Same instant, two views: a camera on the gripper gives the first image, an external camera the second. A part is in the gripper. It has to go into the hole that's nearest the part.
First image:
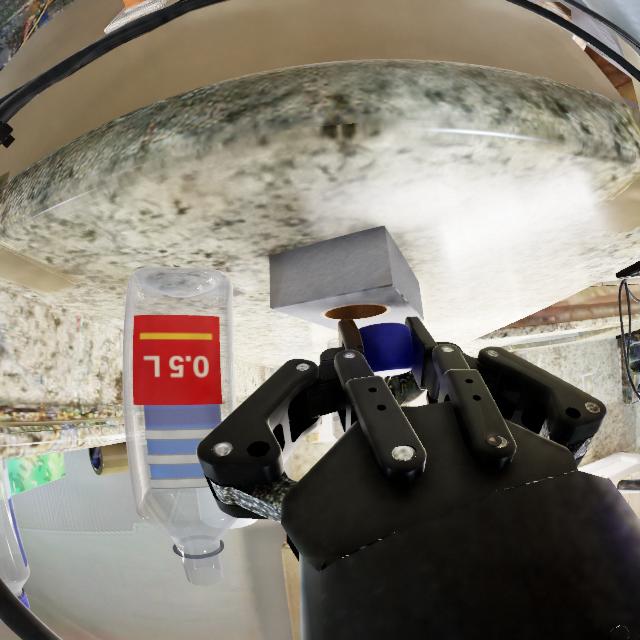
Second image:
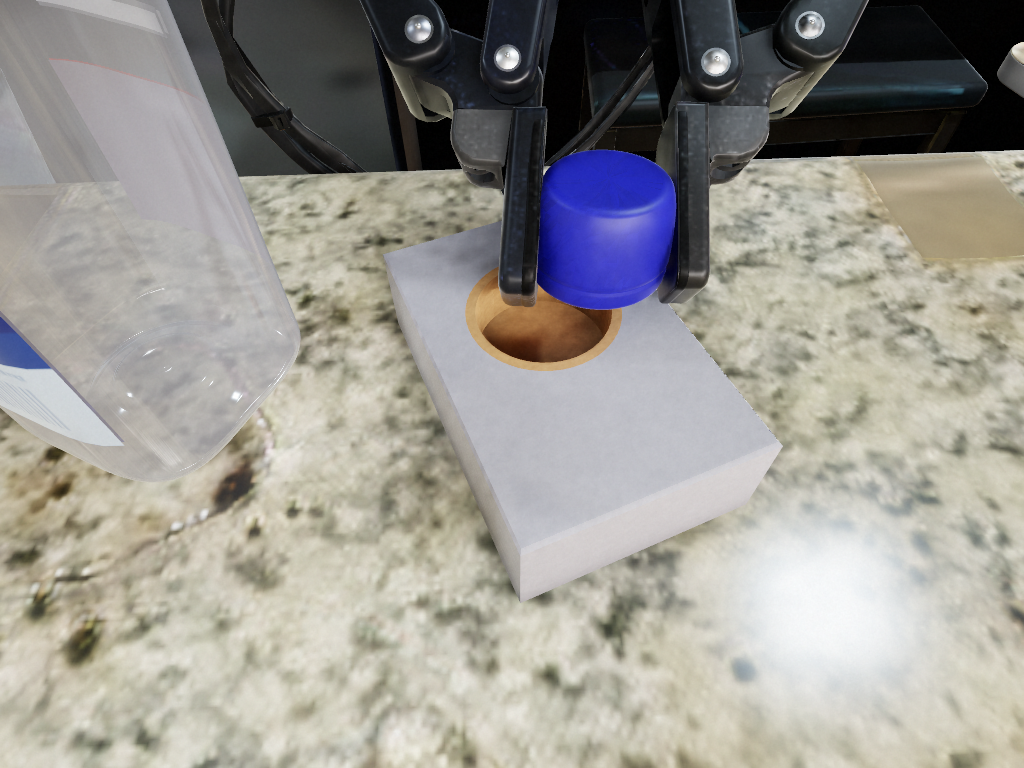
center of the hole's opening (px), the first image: (355, 312)
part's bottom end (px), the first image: (380, 329)
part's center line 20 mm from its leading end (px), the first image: (384, 368)
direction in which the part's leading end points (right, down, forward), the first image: [-0.06, -0.96, 0.29]
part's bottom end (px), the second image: (596, 270)
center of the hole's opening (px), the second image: (543, 309)
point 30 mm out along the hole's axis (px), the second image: (548, 206)
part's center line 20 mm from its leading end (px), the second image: (604, 193)
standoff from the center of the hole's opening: 10 mm
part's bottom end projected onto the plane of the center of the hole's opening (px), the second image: (591, 302)
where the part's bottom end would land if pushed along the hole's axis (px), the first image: (378, 310)
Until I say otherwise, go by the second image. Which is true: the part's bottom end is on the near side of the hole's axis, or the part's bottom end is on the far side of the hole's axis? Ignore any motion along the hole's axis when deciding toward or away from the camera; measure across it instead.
far side
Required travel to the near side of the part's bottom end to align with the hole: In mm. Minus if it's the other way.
4
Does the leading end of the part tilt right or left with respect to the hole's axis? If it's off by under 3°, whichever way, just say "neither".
neither
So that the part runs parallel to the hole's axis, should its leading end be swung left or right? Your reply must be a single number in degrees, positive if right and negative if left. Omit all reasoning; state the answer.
0
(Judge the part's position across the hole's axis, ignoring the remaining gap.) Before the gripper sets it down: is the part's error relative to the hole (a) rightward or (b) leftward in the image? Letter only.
a
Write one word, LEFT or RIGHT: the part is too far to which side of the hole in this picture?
RIGHT
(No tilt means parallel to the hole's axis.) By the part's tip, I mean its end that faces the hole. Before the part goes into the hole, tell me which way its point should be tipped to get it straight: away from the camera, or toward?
Away
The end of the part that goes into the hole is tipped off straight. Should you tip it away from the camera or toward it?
away
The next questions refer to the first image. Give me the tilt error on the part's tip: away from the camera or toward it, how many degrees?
Away from the camera, 4°
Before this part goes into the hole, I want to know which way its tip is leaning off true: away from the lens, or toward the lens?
Away from the lens
